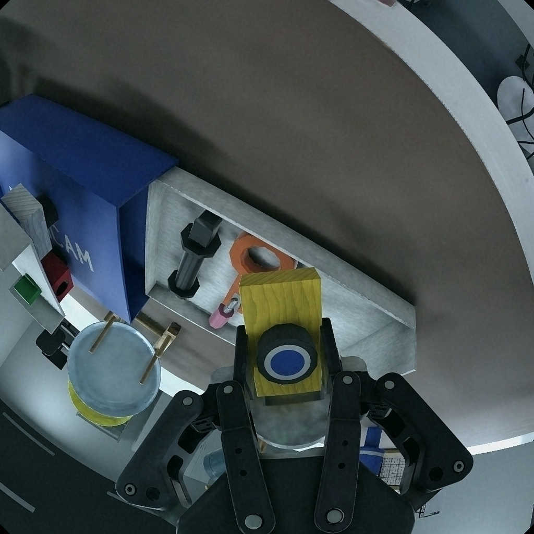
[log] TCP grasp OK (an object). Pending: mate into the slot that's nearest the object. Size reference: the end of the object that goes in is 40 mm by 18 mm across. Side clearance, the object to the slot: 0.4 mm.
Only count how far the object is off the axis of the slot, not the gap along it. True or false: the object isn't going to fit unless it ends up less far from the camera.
True

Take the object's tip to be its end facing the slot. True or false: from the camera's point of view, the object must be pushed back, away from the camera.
False

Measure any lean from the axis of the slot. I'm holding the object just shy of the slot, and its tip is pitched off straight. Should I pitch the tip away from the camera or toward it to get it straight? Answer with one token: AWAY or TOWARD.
AWAY

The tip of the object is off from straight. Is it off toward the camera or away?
toward

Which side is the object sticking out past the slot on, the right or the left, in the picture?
left

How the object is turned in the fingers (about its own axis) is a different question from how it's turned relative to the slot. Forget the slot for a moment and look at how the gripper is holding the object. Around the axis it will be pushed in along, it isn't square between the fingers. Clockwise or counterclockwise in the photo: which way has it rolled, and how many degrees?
counterclockwise, 2.1 degrees

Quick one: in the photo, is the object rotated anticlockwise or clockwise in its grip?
It's rotated anticlockwise in its grip.
